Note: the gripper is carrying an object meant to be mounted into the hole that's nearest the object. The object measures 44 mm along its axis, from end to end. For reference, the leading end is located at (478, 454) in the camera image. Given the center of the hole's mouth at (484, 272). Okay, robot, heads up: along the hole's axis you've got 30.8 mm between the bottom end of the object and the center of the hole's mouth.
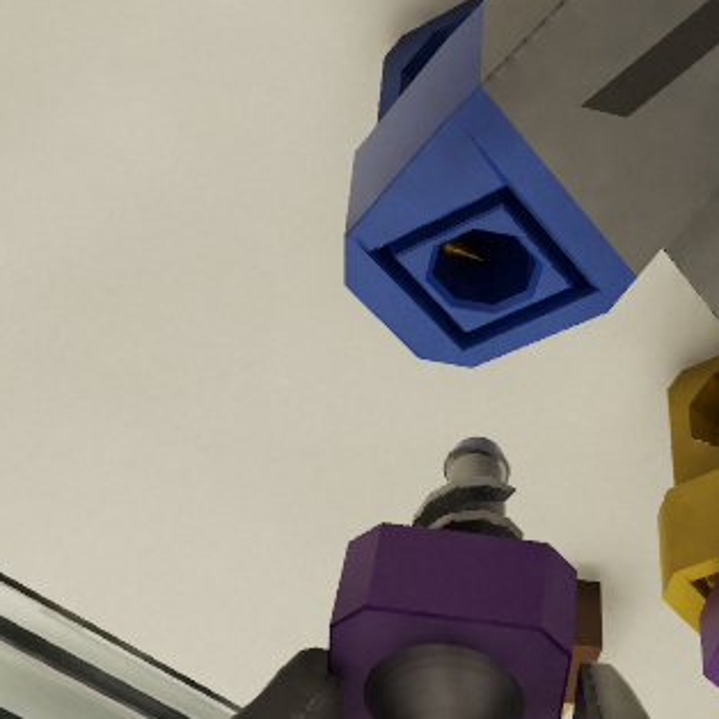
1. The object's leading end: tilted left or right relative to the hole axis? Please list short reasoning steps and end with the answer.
Leading end at (478, 454)
30 mm back along its center line: (449, 665)
If it were straight, that would be at (470, 703)
The difference has a component of 22.6 px left
At about 10.89 px/mm, that's 22.6 / 10.89 = 2.1 mm
Its rear end leans asin(2.1 / 30) = 4° that way, so its leading end points right
Answer: Right
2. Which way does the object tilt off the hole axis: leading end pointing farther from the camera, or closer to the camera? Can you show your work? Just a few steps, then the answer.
If it were straight, the object would be seen about 51° from end-on
It's seen about 40° from end-on
Its rear end leans 51 - 40 = 11° closer to the camera, so its leading end points farther from the camera
Answer: Farther
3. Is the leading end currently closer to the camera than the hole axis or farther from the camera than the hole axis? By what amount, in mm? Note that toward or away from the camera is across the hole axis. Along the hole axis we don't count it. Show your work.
Leading end at (478, 454), hole at (484, 272)
Gap along the axis ≈ 30.8 mm
Pushed straight in, it lands at (485, 253)
Its miss has a component of 18.5 px closer to the camera
Scale that way ≈ 6.06 px/mm
Offset = 18.5 / 6.06 = 3.1 mm
Answer: 3.1 mm closer
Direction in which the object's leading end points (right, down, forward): [0.08, -0.61, 0.79]
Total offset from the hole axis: 3.1 mm
